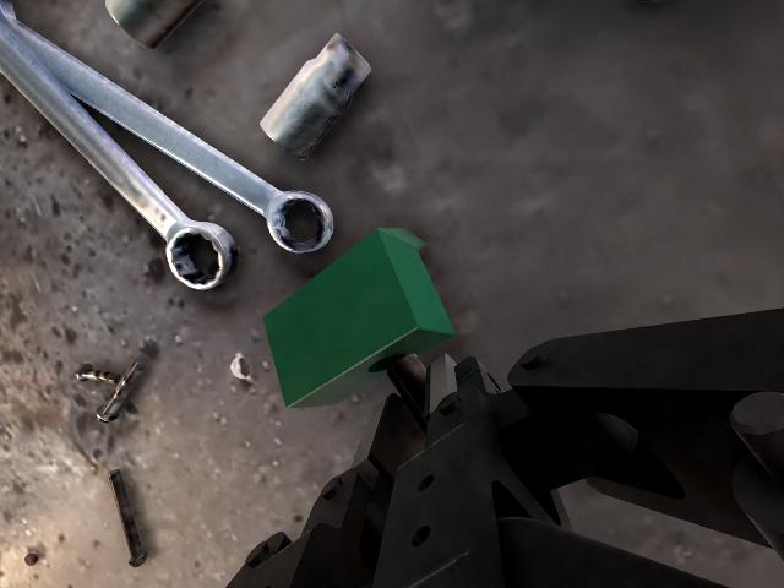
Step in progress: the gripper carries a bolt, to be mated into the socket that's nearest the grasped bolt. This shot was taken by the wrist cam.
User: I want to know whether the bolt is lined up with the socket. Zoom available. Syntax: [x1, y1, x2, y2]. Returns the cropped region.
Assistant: [320, 310, 450, 440]
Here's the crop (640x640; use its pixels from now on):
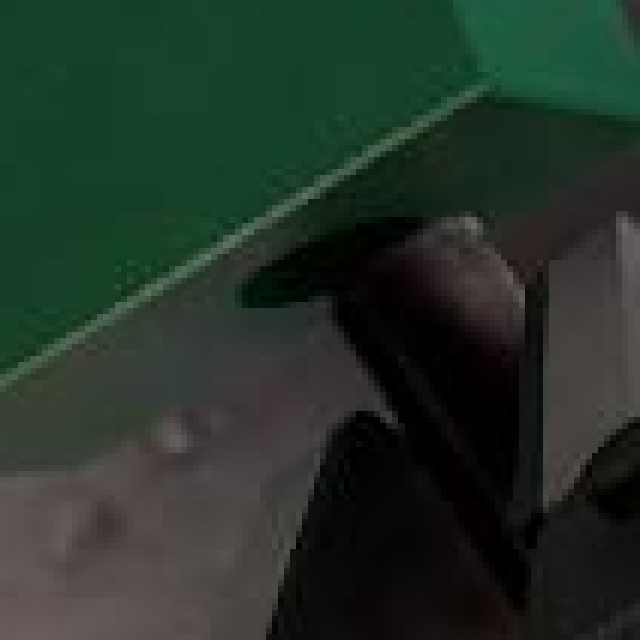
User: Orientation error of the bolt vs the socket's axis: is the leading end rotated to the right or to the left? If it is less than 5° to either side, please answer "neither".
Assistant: Left
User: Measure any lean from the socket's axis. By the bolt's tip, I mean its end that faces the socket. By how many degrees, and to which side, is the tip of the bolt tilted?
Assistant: 12° to the left
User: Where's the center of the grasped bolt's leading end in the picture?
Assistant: (402, 268)
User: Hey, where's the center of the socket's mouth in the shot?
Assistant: (332, 263)
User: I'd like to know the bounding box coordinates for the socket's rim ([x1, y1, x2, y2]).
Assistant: [236, 216, 426, 307]
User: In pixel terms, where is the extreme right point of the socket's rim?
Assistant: (429, 225)
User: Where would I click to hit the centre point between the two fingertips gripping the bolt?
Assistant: (558, 516)
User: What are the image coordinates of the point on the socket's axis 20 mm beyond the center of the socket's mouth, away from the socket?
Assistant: (449, 574)
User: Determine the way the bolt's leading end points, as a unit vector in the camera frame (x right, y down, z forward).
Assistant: [-0.53, -0.73, 0.43]
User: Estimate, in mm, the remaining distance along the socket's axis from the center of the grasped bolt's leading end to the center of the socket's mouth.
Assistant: 2 mm
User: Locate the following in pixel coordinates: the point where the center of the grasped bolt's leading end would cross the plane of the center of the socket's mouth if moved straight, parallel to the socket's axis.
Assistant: (391, 241)
